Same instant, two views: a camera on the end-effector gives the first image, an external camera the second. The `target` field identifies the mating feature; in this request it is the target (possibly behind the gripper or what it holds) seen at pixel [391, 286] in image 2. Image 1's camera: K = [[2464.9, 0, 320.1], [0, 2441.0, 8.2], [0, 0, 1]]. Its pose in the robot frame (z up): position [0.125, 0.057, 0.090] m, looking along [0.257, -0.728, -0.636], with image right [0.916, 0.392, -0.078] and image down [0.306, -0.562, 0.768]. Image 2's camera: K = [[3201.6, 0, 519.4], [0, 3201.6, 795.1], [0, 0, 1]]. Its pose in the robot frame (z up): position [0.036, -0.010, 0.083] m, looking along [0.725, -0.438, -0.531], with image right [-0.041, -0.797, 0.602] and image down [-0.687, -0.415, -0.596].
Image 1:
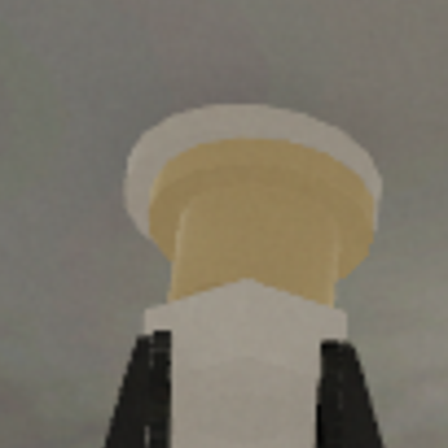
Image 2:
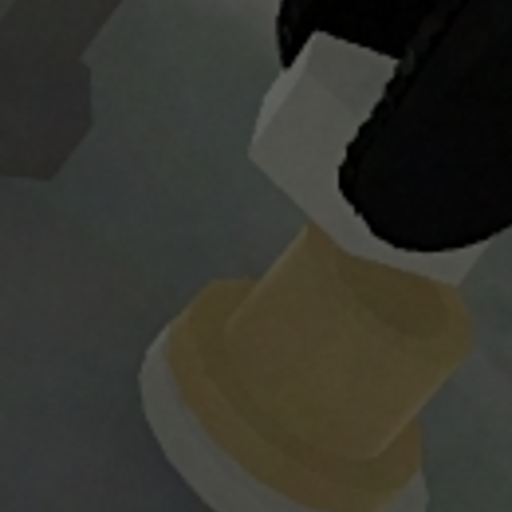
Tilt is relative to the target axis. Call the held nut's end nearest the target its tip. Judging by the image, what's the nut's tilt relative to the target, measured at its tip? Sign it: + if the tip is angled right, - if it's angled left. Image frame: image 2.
5°
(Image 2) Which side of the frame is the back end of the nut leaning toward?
Left
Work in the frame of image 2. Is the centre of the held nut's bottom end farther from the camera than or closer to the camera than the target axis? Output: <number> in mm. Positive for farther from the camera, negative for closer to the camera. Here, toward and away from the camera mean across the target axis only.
-3
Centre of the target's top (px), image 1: [248, 327]
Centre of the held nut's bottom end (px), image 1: [244, 342]
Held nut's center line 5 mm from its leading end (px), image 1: [244, 418]
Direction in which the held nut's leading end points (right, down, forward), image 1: [-0.01, -0.76, 0.65]
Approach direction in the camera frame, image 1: [0.08, -0.77, 0.64]
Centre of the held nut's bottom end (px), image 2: [359, 192]
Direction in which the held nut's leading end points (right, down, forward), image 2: [-0.55, 0.67, 0.50]
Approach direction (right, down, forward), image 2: [-0.60, 0.60, 0.53]
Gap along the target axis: 4 mm
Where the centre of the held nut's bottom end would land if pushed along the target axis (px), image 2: [306, 256]
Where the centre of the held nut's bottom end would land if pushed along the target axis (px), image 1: [252, 279]
